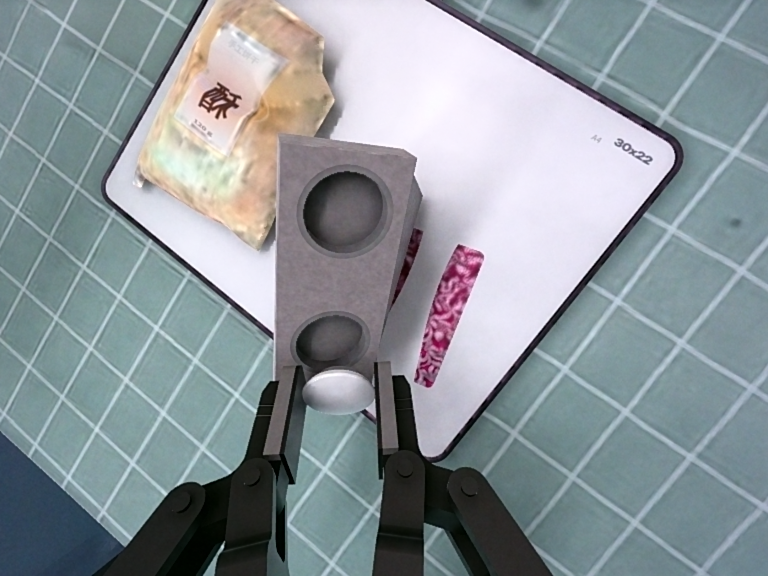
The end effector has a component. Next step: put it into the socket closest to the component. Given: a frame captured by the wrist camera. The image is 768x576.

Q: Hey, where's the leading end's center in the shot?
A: (339, 379)

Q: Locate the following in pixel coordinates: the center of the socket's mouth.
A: (331, 344)

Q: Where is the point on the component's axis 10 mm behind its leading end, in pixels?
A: (338, 401)

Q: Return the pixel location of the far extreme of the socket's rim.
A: (337, 368)

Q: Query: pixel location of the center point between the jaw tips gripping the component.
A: (338, 390)

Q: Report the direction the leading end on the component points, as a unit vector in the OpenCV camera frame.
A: [-0.05, -0.67, 0.74]

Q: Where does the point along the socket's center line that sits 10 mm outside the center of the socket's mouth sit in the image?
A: (335, 359)

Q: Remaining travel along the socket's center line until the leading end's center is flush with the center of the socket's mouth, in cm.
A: 1.32 cm

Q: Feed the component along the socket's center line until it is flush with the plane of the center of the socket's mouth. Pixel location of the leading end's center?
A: (334, 358)

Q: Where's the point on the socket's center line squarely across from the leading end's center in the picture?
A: (336, 365)

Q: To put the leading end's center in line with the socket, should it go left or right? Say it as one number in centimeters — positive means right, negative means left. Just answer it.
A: 0.00

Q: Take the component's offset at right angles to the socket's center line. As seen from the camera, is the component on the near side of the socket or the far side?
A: far

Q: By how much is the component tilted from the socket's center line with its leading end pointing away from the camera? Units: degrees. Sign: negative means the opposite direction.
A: -8.5

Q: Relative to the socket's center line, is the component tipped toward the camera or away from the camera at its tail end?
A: away

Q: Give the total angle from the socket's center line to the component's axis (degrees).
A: 15.7°

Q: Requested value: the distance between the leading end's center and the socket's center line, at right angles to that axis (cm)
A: 0.86 cm
